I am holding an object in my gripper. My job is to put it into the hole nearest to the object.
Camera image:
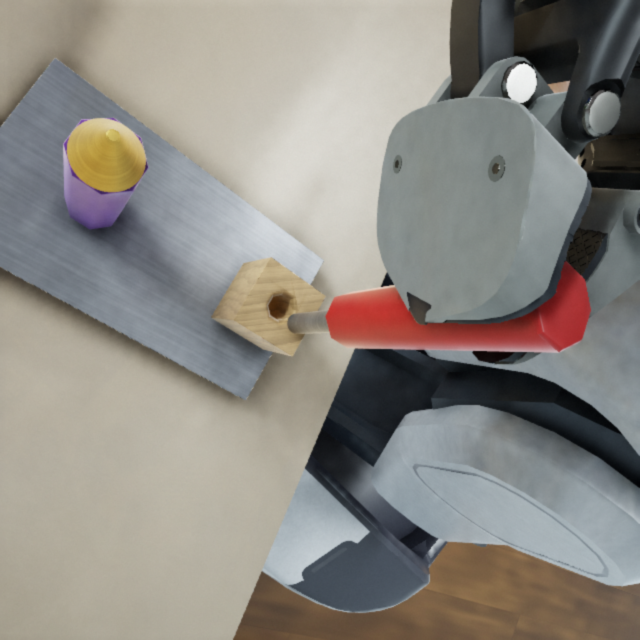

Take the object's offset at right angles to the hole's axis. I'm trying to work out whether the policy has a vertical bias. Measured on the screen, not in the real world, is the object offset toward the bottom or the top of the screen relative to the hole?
Bottom
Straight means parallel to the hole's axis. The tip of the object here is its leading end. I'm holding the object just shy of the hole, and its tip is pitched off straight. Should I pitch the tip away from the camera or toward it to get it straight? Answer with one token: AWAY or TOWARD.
AWAY
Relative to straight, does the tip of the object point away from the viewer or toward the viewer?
toward
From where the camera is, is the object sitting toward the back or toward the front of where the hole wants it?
back
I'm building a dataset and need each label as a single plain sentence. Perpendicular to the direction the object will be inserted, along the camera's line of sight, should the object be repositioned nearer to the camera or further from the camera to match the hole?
It should be repositioned nearer to the camera.
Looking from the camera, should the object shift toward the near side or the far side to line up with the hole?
Near side
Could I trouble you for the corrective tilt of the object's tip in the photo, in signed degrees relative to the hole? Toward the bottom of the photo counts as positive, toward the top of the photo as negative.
-4.3°
